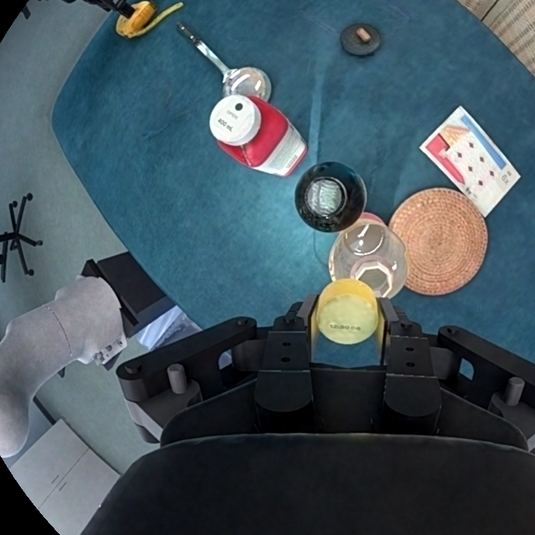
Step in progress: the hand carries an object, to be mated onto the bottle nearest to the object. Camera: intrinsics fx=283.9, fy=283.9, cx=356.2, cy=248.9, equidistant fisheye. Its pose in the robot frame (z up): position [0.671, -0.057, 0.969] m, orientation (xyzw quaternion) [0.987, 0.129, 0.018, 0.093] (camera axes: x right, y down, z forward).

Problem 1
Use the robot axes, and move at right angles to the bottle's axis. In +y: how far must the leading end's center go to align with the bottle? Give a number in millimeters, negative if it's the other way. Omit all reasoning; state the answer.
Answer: 3.4
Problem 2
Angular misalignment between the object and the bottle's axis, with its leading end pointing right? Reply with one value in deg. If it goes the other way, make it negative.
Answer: 0.9
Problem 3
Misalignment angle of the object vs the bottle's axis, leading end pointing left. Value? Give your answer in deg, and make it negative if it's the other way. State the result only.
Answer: -0.9
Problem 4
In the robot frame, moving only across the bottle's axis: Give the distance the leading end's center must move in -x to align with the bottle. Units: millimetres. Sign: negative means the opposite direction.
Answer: -16.0
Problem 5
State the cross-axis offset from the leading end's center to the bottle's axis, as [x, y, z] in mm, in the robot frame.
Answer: [16.0, 3.4, 0.0]
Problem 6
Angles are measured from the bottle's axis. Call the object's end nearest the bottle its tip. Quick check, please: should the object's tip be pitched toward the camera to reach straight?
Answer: No
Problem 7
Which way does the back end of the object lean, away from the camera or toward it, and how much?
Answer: Away from the camera, 10.1 degrees.
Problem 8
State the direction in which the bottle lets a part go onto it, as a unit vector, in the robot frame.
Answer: [0.00, 0.00, -1.00]
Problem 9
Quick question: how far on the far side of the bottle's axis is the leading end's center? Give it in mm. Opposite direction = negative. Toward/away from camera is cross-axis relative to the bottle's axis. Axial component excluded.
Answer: -2.3
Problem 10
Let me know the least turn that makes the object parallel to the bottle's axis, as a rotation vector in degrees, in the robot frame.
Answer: [-10, -3, 0]
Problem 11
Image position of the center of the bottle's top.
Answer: x=373, y=283
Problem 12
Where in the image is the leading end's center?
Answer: x=347, y=303
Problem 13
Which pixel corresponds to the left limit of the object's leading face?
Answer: x=320, y=305
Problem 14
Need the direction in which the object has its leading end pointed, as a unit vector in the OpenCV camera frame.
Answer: [-0.01, -0.36, 0.93]
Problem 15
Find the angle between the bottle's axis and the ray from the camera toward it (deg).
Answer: 18.3°
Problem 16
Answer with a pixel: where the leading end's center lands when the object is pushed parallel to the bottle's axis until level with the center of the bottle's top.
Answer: x=348, y=282
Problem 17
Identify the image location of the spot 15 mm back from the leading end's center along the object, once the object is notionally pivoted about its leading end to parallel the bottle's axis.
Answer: x=347, y=314
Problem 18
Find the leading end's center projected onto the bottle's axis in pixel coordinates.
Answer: x=378, y=304
